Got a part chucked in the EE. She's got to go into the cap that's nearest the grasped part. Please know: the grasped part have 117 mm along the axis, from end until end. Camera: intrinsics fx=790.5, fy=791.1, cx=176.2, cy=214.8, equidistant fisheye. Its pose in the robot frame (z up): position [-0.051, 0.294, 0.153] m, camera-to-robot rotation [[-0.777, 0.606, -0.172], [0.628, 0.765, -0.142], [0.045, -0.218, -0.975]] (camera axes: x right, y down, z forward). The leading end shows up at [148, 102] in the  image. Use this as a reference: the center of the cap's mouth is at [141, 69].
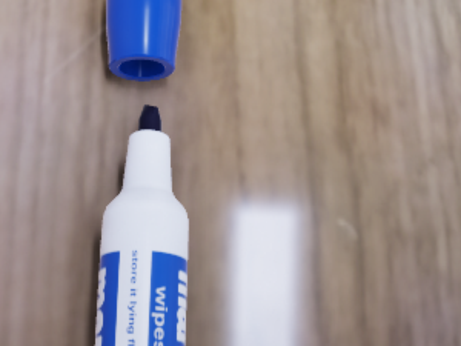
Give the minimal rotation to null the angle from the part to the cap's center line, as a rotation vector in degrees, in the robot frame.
[-3, 3, 1]

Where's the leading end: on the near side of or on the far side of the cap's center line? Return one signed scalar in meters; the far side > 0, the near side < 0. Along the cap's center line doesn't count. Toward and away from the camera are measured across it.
-0.0035

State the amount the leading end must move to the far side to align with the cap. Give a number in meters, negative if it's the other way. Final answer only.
0.0035

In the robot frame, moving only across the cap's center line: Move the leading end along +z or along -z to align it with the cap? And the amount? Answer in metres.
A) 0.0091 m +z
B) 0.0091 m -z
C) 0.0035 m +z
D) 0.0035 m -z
D

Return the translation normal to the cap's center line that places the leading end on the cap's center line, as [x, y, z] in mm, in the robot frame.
[1.4, -1.1, -3.5]

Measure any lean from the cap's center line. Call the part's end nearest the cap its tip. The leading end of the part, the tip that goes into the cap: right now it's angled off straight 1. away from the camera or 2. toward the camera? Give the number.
1

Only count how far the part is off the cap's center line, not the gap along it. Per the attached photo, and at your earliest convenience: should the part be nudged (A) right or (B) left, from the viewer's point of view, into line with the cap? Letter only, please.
B

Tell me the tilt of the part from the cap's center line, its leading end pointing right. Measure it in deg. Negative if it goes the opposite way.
1.4
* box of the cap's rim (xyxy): [119, 60, 165, 78]
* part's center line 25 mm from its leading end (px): [143, 209]
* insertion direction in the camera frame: [0.01, -0.98, 0.22]
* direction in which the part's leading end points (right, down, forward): [0.03, -0.96, 0.29]
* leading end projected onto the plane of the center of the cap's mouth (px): [149, 63]
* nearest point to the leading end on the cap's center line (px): [140, 107]
